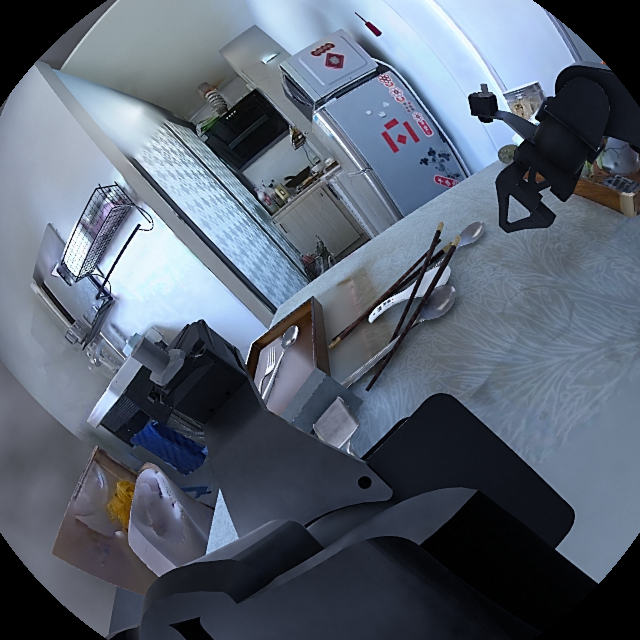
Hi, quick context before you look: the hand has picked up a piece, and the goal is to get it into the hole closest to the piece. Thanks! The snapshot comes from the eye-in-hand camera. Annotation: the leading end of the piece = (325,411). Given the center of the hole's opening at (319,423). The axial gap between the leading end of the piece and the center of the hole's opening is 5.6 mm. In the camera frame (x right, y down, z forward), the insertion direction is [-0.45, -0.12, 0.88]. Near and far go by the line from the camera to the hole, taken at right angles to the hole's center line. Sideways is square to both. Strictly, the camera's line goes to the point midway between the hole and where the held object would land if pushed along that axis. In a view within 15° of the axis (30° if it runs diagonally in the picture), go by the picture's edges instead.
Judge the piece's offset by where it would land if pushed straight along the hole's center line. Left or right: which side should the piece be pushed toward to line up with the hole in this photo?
left

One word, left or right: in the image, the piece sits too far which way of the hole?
right

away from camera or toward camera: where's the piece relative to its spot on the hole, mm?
toward camera, 9.7 mm

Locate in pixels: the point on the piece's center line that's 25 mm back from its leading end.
(335,424)

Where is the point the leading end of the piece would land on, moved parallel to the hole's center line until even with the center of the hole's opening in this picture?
(323,408)
